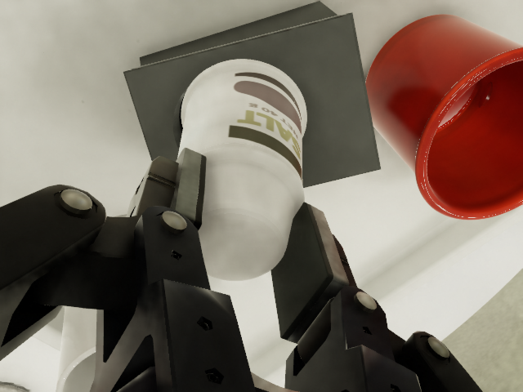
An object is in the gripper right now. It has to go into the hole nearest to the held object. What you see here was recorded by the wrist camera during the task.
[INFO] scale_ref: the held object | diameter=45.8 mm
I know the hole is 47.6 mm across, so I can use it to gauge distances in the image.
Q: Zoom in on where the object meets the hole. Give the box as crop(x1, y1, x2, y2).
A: crop(80, 0, 400, 320)
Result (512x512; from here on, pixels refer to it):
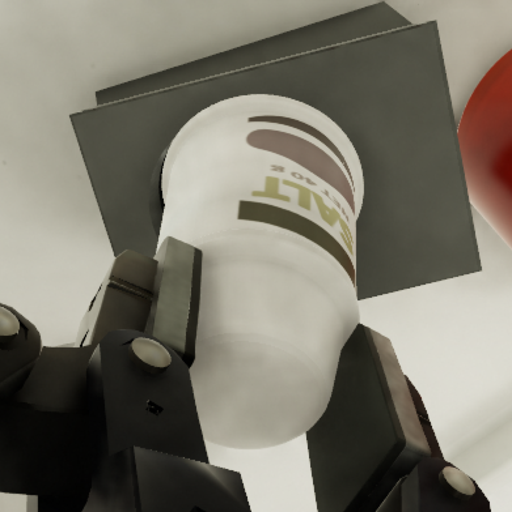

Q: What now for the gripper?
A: Tilt the object's back end 2.2 degrees to the right and 21.6 degrees toward the top of the picture, pivoting on its leading end. Move the object 7.4 mm to the left and 9.7 mm toward the bottom of the picture. Then guide it straight in.

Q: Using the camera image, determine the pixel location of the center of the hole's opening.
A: (237, 203)

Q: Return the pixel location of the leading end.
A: (263, 187)

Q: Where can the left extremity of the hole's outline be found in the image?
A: (148, 204)

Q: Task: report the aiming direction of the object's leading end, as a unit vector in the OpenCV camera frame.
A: [0.02, -0.63, 0.77]

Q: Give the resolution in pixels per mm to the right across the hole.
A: 3.7

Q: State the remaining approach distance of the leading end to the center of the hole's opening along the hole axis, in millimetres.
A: Hard to tell from nearly end-on: about 20 to 44 mm. A look from the side would help.

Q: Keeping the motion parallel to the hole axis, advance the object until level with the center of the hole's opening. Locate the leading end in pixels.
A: (264, 167)

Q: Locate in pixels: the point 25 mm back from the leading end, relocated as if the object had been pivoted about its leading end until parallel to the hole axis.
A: (261, 206)
